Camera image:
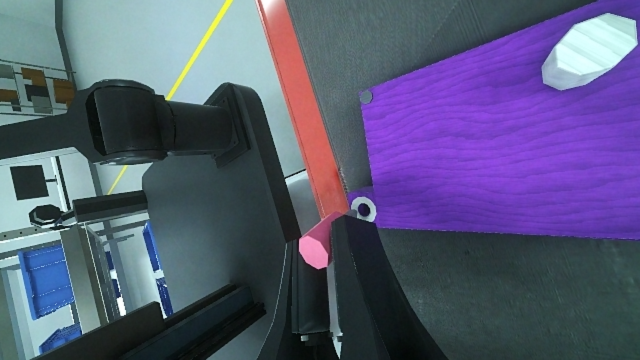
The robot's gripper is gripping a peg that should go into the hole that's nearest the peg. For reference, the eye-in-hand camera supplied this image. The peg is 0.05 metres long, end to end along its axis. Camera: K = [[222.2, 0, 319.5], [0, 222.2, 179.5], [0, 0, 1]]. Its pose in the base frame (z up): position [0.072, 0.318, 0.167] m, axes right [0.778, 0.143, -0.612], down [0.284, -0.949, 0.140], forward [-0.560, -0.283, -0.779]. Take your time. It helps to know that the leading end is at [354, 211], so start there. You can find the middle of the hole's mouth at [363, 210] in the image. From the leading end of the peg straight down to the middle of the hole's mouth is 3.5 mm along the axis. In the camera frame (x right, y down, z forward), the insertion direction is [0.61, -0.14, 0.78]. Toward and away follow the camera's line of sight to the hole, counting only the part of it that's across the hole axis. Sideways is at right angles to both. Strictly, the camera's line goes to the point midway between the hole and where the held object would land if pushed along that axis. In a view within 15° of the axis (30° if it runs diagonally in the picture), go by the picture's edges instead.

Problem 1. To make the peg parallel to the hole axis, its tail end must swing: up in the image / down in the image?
up

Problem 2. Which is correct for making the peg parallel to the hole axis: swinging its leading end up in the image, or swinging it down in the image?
down

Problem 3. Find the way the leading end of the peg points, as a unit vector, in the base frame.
[-0.08, 0.17, -0.98]

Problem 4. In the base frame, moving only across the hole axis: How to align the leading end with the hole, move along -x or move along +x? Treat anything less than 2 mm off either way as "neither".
+x

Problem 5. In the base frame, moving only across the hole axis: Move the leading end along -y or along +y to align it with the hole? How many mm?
+y, 1.9 mm

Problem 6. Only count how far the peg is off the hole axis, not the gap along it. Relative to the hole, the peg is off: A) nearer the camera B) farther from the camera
B

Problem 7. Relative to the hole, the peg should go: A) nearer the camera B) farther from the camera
A

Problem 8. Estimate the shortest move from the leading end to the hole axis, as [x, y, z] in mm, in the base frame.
[4.2, 1.9, 0.0]

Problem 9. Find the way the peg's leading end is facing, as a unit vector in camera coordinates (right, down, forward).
[0.56, -0.32, 0.76]

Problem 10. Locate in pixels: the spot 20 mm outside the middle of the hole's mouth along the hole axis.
[348, 218]

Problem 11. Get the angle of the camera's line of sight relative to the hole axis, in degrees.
31°

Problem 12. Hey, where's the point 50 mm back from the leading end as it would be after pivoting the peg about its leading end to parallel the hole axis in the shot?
[307, 236]

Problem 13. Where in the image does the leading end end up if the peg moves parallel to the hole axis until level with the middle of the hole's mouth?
[357, 210]
